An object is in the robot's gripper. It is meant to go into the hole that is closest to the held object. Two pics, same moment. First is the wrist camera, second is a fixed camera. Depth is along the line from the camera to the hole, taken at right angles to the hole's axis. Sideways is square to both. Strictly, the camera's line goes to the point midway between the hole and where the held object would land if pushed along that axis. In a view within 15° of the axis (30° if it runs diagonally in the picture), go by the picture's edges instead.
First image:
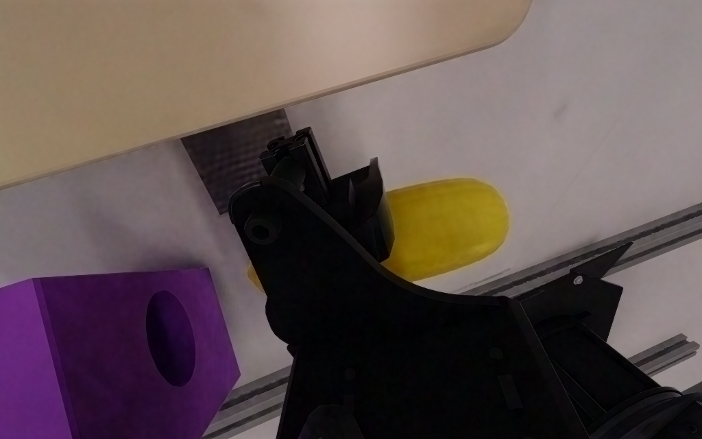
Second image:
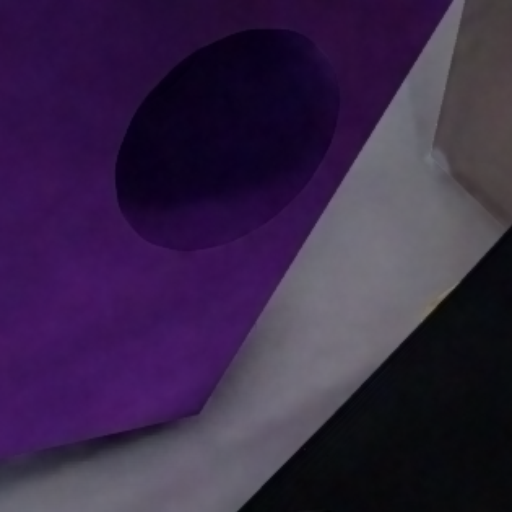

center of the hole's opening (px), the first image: (173, 336)
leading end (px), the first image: (248, 274)
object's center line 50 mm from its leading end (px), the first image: (375, 241)
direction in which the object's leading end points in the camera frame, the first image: [-0.95, 0.26, 0.16]
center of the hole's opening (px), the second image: (235, 152)
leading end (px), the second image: (429, 309)
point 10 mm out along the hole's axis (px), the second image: (276, 200)
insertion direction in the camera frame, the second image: [-0.59, -0.74, 0.33]
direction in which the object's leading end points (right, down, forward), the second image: [-0.67, -0.51, 0.53]
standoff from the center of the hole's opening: 31.3 mm
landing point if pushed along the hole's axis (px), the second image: (297, 162)
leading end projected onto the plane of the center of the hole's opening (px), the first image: (164, 303)
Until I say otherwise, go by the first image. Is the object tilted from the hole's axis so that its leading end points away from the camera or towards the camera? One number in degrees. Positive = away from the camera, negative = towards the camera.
17
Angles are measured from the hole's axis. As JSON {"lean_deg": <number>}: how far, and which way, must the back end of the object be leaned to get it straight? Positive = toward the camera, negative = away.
{"lean_deg": -17}
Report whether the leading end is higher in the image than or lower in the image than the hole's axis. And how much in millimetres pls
higher, 12.3 mm
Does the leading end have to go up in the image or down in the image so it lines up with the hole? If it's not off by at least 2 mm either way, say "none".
down
